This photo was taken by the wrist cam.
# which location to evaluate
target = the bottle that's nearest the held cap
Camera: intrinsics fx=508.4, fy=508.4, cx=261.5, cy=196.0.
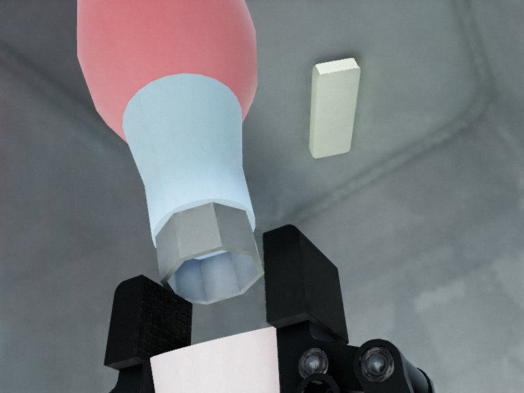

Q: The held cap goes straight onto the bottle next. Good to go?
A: Not yet. Swing the held cap's rear end 22° nearer to the camera, pivoting on its leading end. Move the held cap 8 mm further from the camera. Then slide it straight on.
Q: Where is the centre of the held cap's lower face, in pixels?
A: (226, 340)
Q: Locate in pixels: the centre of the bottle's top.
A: (213, 277)
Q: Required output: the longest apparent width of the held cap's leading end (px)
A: 154
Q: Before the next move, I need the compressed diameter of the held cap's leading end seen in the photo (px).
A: 6
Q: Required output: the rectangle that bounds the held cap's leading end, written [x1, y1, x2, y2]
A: [149, 322, 300, 358]
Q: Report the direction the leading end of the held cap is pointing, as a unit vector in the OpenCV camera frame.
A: [-0.23, -0.93, 0.29]
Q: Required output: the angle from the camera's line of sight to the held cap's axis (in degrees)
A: 88
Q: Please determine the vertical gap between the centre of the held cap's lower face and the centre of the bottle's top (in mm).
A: 20
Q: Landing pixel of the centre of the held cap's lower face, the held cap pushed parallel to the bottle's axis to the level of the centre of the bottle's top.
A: (210, 258)
